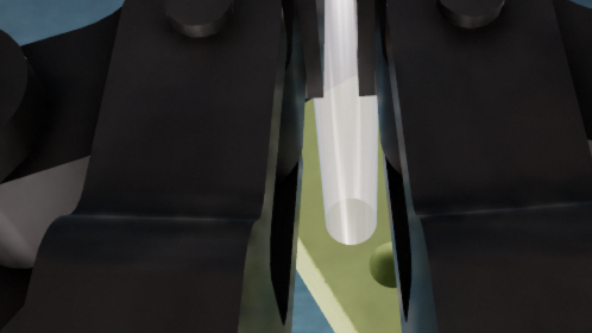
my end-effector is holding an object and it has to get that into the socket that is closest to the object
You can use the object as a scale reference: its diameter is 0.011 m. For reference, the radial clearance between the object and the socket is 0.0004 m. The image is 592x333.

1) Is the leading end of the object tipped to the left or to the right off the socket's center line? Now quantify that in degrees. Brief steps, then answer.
Leading end at (351, 221)
50 mm back along its center line: (345, 92)
If it were straight, that would be at (329, 91)
The difference has a component of 16.5 px to the right
At about 5.93 px/mm, that's 16.5 / 5.93 = 2.8 mm
Its rear end leans asin(2.8 / 50) = 3° that way, so its leading end points to the left
=> Left, 3°
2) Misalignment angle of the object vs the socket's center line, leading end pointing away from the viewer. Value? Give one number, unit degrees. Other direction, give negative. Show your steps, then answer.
Leading end at (351, 221)
50 mm back along its center line: (345, 92)
If it were straight, that would be at (329, 91)
The difference has a component of 2.9 px toward the viewer
At about 4.89 px/mm, that's 2.9 / 4.89 = 0.6 mm
Its rear end leans asin(0.6 / 50) = 1° that way, so its leading end points away from the viewer
=> 1
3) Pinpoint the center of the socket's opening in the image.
(393, 264)
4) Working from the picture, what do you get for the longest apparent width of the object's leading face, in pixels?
51 px
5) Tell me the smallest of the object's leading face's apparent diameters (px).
46 px
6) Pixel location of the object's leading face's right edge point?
(376, 218)
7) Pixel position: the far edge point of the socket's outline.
(390, 242)
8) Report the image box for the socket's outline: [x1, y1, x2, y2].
[369, 242, 418, 287]
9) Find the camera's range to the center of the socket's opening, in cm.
21.9 cm
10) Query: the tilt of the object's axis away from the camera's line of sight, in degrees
26°
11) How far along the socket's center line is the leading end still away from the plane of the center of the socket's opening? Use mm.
26.7 mm
